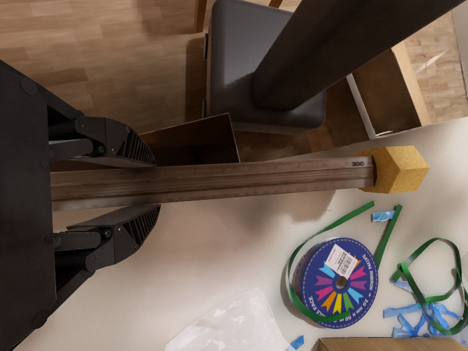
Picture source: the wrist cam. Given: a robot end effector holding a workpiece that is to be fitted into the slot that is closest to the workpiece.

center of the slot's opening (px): (374, 170)
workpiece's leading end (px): (372, 171)
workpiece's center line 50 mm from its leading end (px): (328, 174)
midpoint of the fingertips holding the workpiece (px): (144, 185)
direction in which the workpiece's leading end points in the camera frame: [0.98, -0.06, 0.17]
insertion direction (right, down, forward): [0.97, -0.07, 0.24]
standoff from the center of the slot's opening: 3 mm
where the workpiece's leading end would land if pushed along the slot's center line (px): (375, 171)

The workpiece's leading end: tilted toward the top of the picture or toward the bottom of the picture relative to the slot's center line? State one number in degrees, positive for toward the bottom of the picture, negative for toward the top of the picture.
1

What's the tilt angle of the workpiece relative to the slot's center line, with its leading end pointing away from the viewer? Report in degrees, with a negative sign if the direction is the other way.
-4

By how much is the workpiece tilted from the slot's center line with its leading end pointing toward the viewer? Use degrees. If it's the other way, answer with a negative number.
4
